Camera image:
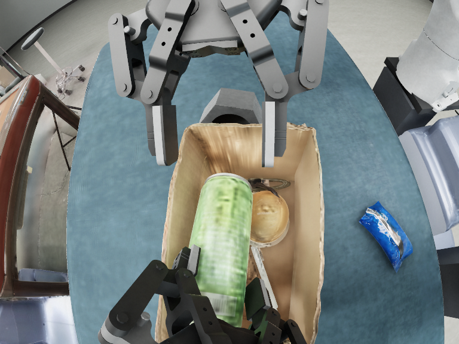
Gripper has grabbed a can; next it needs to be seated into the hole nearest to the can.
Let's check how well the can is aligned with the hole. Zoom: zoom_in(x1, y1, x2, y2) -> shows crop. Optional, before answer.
zoom_in(160, 70, 420, 330)
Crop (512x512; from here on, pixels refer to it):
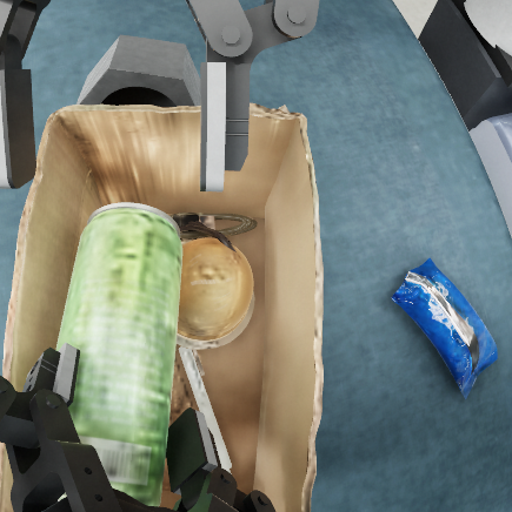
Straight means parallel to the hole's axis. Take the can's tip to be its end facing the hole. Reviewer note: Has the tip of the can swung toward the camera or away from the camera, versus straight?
The tip has swung 2° toward the camera.
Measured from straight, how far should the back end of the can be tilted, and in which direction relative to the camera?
2°, toward the camera
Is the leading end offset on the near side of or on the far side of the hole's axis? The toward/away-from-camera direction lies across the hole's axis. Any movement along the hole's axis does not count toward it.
Far side
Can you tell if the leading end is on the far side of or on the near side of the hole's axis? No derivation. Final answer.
Far side
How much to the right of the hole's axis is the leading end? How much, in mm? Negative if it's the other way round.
8.5
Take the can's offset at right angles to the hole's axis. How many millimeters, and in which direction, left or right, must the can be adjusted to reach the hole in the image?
8.5 mm, left
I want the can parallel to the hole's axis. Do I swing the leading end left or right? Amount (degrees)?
Right, 1°
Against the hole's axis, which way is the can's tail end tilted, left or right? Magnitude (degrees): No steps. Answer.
Right, 1°
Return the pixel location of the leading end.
[133, 232]
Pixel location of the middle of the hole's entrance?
[139, 122]
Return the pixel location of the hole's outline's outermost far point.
[134, 152]
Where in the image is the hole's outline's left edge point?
[97, 114]
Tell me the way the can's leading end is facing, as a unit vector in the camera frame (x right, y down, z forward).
[0.11, -0.77, 0.62]
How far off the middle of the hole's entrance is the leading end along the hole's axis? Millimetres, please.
92.2 mm
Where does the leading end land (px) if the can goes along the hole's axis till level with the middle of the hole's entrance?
[150, 128]
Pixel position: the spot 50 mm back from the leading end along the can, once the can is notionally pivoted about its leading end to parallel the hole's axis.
[120, 310]
